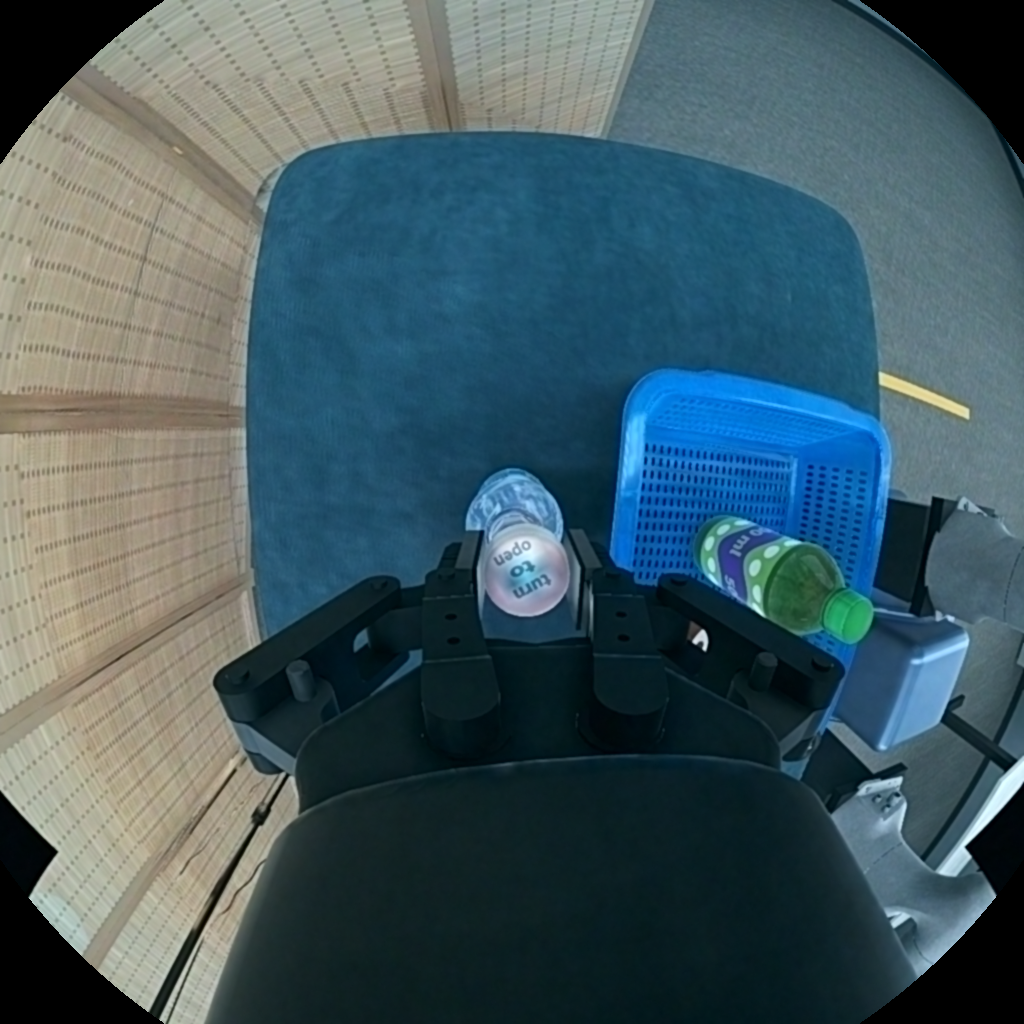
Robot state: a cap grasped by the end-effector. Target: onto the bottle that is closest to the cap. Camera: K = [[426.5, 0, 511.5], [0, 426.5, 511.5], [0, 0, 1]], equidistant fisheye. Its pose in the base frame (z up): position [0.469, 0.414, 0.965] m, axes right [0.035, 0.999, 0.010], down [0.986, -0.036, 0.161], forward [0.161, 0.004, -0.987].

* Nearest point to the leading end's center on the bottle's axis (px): (518, 583)
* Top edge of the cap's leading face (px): (525, 522)
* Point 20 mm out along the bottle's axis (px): (516, 553)

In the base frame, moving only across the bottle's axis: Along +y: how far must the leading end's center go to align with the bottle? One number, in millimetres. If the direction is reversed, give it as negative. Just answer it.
-2.5
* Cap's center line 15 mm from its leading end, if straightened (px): (526, 576)

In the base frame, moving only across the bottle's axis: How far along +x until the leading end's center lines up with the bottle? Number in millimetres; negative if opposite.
7.4

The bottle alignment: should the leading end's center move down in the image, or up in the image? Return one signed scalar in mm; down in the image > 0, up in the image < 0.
7.5

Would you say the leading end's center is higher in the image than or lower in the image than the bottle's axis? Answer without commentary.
Higher
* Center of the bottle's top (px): (515, 543)

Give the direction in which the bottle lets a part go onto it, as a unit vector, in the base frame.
[0.00, 0.00, -1.00]
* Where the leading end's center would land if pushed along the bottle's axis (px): (519, 529)
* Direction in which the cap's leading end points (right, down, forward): [-0.01, -0.13, 0.99]
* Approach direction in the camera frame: [-0.01, -0.16, 0.99]
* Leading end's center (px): (524, 564)
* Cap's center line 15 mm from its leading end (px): (526, 575)

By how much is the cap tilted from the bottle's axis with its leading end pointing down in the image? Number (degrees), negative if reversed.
1.8

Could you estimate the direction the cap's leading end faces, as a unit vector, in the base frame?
[0.03, 0.00, -1.00]
